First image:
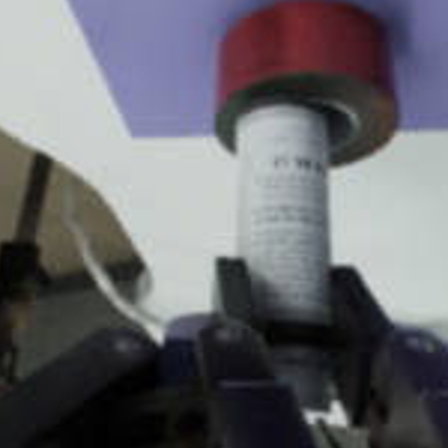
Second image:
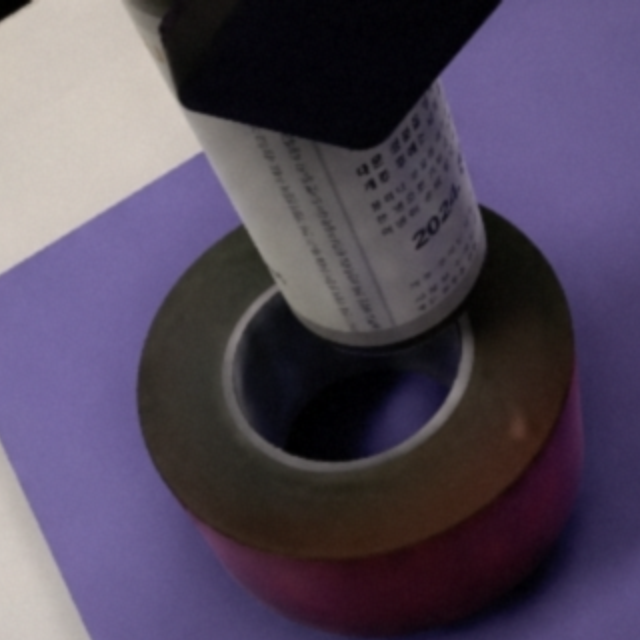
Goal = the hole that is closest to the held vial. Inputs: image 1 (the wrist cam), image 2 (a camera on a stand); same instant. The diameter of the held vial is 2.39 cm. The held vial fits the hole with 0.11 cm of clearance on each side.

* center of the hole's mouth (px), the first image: (305, 128)
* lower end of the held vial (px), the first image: (281, 116)
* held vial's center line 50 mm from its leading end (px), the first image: (283, 294)
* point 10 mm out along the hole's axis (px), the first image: (305, 159)
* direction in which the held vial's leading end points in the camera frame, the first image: [0.05, -0.93, 0.37]
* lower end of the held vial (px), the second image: (387, 272)
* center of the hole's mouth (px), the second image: (343, 359)
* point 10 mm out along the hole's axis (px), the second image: (325, 313)
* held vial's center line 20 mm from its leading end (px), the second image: (346, 175)
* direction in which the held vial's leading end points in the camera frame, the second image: [0.39, 0.40, 0.83]
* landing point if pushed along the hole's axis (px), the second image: (390, 281)
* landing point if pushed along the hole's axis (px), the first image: (281, 110)
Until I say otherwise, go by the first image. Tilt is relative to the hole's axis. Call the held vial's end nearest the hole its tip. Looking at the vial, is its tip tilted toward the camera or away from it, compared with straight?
toward
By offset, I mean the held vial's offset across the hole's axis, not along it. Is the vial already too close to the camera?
Yes
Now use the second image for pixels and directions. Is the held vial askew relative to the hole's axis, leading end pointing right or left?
right
